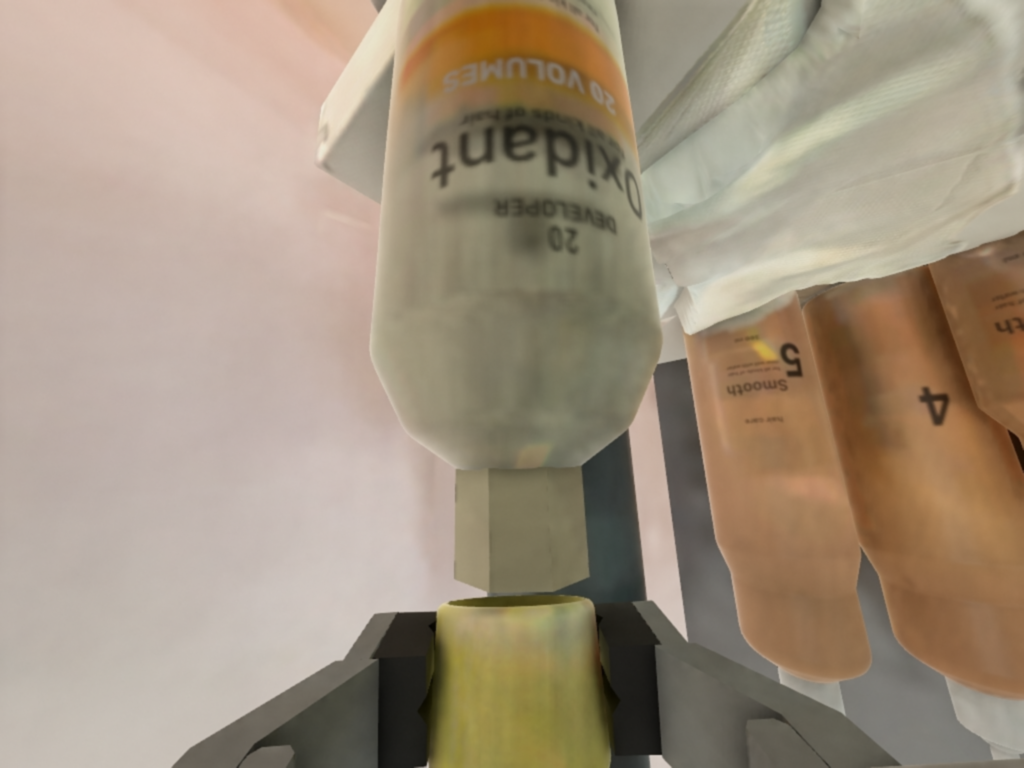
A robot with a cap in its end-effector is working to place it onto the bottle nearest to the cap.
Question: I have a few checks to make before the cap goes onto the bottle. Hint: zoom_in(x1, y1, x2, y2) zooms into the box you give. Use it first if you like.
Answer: zoom_in(380, 438, 710, 768)
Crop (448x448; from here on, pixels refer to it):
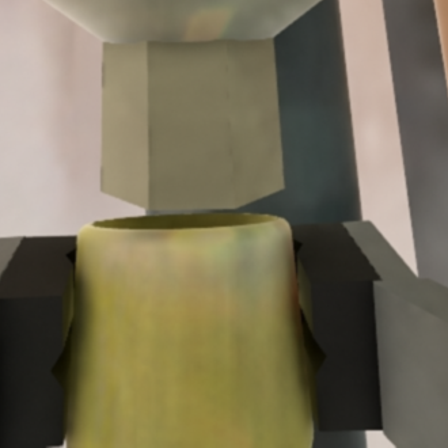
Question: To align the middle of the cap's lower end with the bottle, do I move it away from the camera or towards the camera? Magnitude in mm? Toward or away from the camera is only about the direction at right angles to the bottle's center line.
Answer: towards, 5.4 mm
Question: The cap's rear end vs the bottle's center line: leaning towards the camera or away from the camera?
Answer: towards
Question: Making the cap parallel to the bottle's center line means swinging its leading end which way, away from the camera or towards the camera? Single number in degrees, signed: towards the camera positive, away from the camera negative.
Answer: +15
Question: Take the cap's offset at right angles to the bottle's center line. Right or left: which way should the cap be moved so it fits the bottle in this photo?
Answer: right
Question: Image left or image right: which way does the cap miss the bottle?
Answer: Image left
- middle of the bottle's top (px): (192, 179)
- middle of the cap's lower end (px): (183, 220)
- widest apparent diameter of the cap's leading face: 211 px
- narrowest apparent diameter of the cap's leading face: 17 px
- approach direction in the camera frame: [-0.03, -0.97, 0.23]
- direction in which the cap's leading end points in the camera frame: [-0.03, -0.88, 0.48]
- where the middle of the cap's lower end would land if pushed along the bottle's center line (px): (182, 169)
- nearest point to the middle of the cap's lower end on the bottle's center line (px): (194, 233)
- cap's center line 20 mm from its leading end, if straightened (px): (187, 367)
